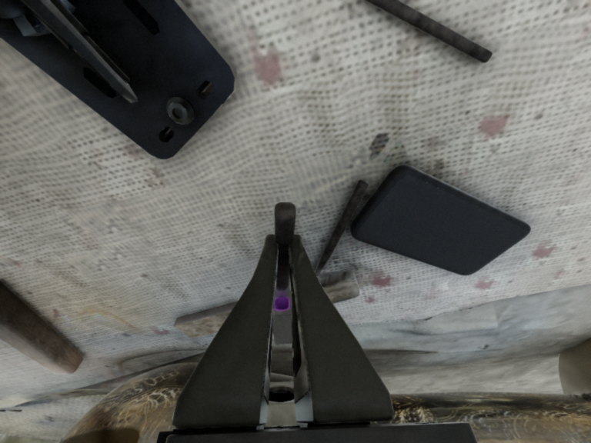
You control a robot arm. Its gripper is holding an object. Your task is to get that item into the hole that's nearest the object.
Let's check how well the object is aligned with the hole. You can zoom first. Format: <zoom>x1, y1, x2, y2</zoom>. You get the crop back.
<zoom>240, 220, 340, 320</zoom>
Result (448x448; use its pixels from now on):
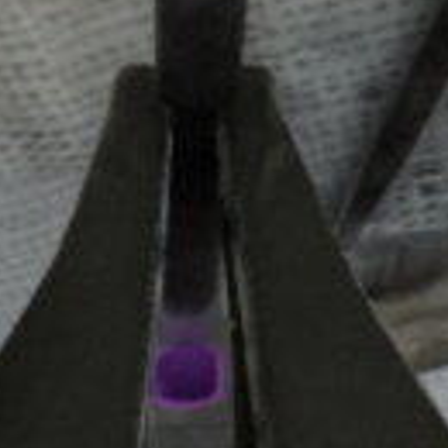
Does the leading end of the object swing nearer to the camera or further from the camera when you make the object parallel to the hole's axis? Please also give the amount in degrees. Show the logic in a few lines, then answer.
If it were straight, the object would be seen about 34° from end-on
It's seen about 21° from end-on
Its rear end leans 34 - 21 = 13° nearer to the camera, so its leading end points further from the camera
So: 13 degrees nearer
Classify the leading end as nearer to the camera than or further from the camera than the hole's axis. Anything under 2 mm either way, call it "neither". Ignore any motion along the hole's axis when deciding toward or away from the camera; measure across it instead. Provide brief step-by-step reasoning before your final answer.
Leading end at [184, 342], hole at [187, 374]
Gap along the axis ≈ 4.8 mm
Pushed straight in, it lands at [186, 359]
Its miss has a component of 15.0 px further from the camera
Scale that way ≈ 5.42 px/mm
Offset = 15.0 / 5.42 = 2.8 mm
So: further
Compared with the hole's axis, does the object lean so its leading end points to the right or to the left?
left
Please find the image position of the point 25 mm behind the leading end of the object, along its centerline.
[187, 274]
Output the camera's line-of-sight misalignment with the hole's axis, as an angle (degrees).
32
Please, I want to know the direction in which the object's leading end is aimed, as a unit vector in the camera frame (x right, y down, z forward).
[-0.06, 0.63, 0.77]
